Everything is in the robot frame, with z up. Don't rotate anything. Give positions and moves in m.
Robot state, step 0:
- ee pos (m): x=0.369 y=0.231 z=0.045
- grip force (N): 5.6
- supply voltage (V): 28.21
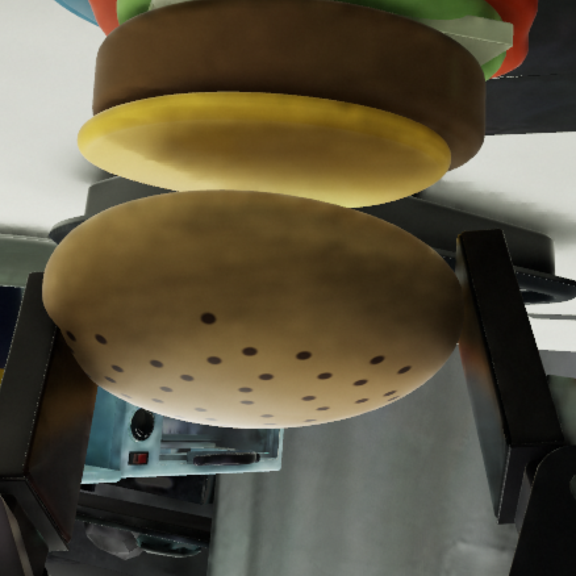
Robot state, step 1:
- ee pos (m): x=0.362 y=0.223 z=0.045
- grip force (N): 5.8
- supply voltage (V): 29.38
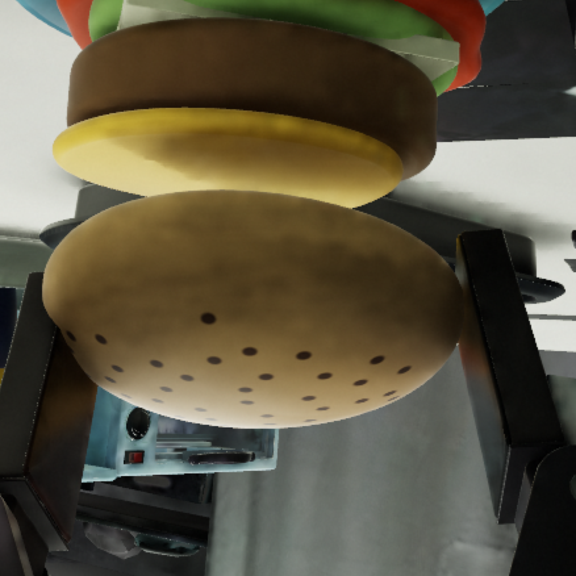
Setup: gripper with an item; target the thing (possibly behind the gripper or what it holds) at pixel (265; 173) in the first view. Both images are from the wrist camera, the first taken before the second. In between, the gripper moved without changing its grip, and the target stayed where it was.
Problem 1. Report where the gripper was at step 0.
x=0.369 y=0.231 z=0.045

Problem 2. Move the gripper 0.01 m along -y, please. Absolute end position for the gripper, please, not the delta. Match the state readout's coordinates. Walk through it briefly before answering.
Now at x=0.362 y=0.223 z=0.045
Move by x=0.000 y=-0.010 z=0.000
x: 0.362 + 0.000 = 0.362
y: 0.223 - 0.010 = 0.213
z: 0.045 + 0.000 = 0.045
Final answer: x=0.362 y=0.213 z=0.045
